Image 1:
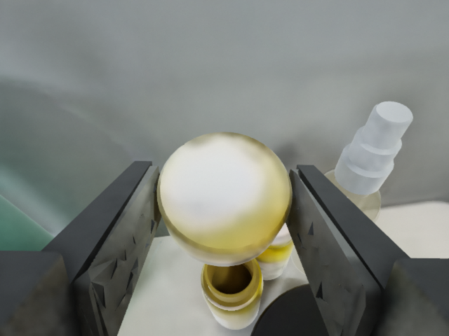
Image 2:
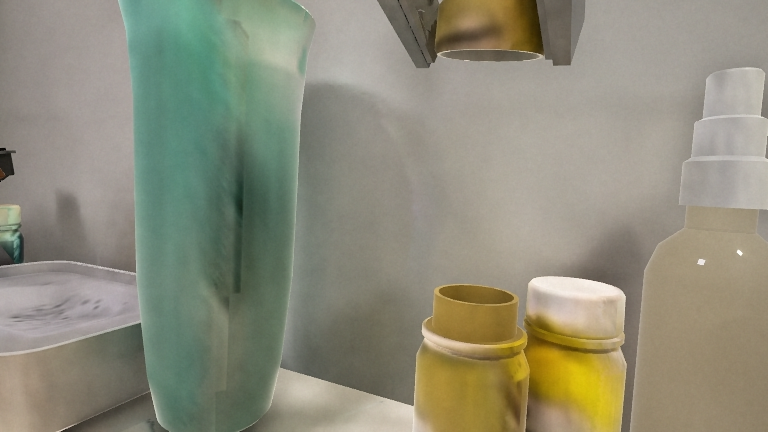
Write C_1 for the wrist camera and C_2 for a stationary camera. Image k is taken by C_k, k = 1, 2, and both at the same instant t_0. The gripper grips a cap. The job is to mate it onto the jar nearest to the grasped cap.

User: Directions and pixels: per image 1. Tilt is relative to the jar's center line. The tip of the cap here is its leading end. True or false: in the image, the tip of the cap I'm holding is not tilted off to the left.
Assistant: False
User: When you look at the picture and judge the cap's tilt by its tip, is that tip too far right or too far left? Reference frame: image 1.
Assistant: The tip is too far left.
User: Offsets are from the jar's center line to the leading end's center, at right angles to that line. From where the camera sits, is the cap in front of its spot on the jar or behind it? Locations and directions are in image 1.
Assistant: in front
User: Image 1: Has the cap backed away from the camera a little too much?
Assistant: No
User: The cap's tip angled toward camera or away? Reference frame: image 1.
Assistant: away
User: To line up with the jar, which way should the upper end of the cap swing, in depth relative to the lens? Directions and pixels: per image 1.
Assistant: Away from the lens
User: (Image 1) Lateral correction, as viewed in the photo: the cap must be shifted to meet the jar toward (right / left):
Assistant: Left
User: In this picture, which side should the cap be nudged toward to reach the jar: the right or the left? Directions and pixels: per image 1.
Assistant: It should be nudged toward the left.
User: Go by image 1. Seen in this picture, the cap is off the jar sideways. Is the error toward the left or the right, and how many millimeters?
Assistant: Toward the right, 1 mm
